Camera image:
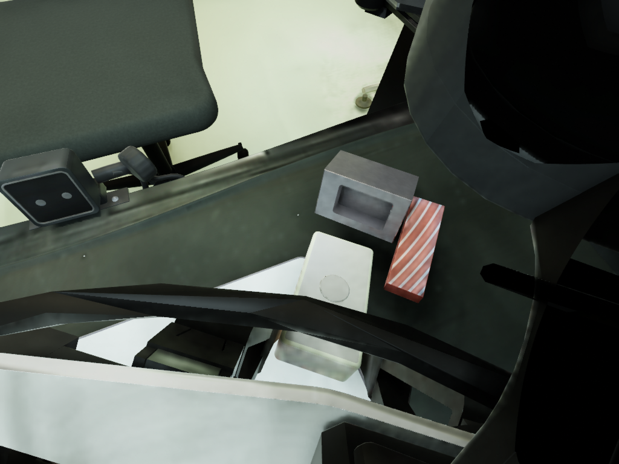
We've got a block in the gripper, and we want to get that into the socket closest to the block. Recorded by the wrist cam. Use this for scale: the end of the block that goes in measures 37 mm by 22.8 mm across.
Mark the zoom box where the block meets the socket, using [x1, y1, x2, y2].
[160, 100, 430, 370]
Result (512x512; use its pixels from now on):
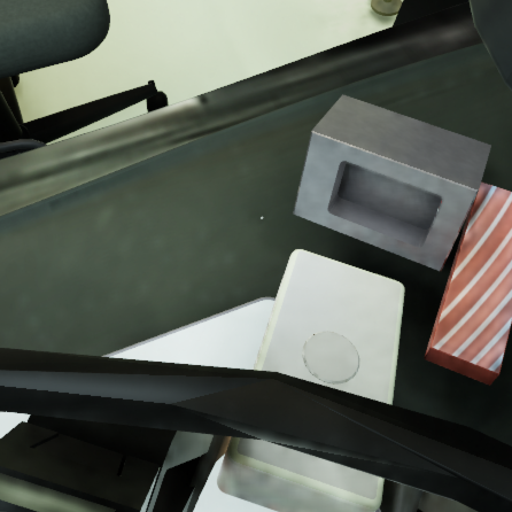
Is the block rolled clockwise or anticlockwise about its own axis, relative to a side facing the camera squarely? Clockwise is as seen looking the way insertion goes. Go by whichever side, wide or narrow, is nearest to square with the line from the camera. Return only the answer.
Clockwise
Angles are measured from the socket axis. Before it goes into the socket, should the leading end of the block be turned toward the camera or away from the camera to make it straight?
away
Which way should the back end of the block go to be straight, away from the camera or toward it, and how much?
Toward the camera, 6 degrees.
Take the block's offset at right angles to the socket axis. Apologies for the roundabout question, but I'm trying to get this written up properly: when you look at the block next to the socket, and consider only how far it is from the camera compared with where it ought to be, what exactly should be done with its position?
Move it closer to the camera
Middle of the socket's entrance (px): [382, 204]
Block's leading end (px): [341, 284]
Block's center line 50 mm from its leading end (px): [307, 422]
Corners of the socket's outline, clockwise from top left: [340, 159], [443, 196], [421, 248], [326, 212]
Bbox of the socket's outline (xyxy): [326, 159, 443, 248]
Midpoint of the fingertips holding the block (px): [305, 438]
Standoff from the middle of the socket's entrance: 37.4 mm
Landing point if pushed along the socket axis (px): [372, 224]
